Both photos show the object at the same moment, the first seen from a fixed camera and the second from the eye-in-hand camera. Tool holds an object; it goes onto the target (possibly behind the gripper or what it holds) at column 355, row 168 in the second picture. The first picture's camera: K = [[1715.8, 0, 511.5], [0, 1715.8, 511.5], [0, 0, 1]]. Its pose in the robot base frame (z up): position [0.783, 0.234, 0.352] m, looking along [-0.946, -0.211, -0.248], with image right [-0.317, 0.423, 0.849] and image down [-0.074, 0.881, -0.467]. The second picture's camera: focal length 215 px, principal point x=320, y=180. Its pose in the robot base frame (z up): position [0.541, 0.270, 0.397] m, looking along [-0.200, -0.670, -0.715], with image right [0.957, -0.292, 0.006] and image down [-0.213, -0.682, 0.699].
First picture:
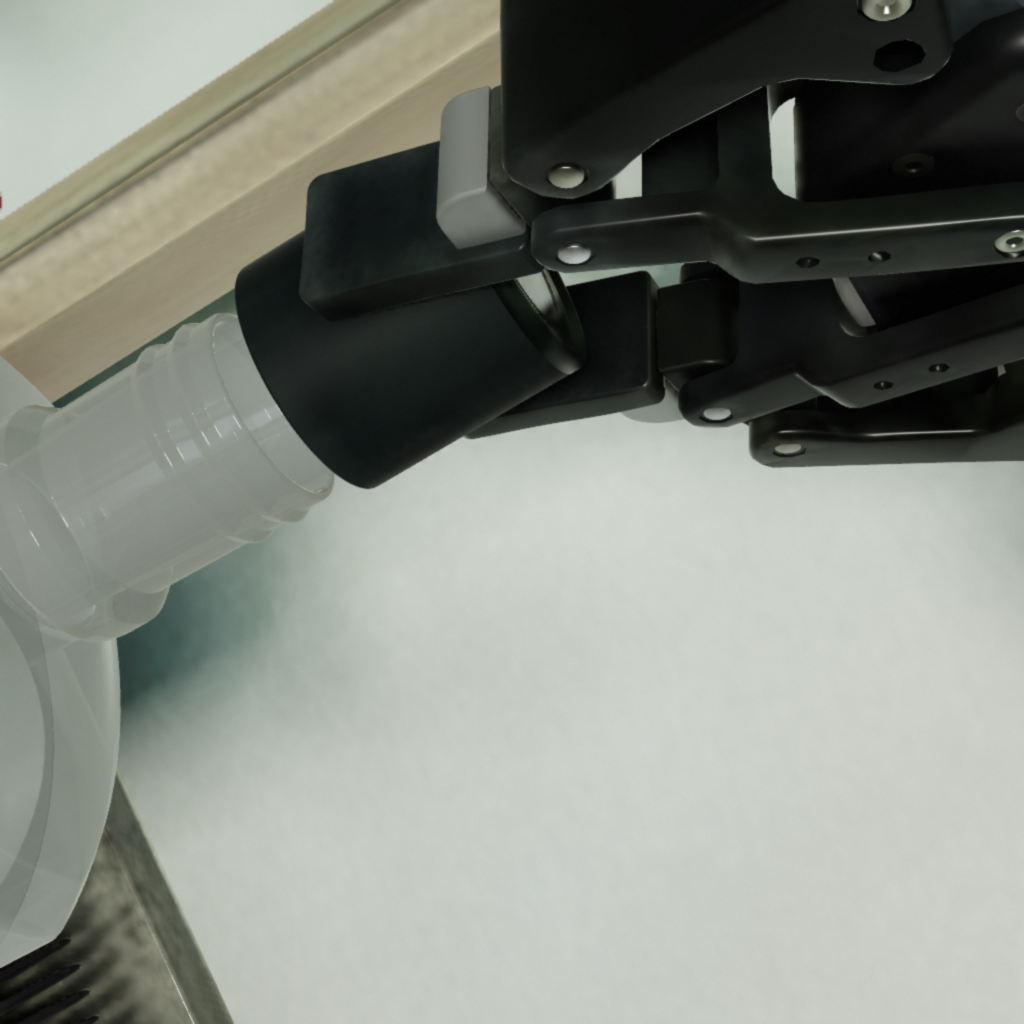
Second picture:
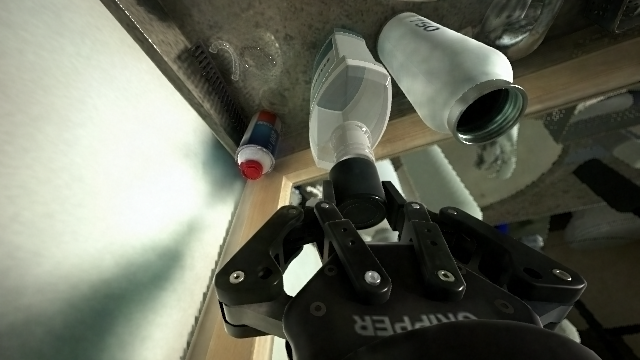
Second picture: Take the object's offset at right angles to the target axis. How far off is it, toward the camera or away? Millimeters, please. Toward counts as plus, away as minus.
-2.0 mm
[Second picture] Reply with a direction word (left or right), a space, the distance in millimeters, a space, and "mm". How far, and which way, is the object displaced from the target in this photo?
left 2.9 mm
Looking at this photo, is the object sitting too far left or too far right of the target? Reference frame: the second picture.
It's sitting too far left.
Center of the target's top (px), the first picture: x=275, y=404
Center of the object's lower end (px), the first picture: x=310, y=378
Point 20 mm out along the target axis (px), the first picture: x=378, y=343
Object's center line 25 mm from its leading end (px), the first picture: x=440, y=302
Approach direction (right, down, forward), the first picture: [-0.85, 0.47, 0.25]
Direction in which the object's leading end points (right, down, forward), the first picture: [-0.85, 0.46, 0.26]
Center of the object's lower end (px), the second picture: x=352, y=176
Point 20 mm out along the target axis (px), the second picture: x=358, y=185
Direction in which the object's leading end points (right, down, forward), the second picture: [-0.01, -0.69, 0.72]
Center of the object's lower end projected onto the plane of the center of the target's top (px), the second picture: x=351, y=171
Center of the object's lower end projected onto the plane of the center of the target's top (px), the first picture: x=278, y=397
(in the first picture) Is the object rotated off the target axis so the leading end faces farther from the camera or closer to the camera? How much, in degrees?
Farther, 1 degree
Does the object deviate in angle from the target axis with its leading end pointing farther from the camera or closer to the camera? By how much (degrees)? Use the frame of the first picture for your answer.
Farther, 1 degree
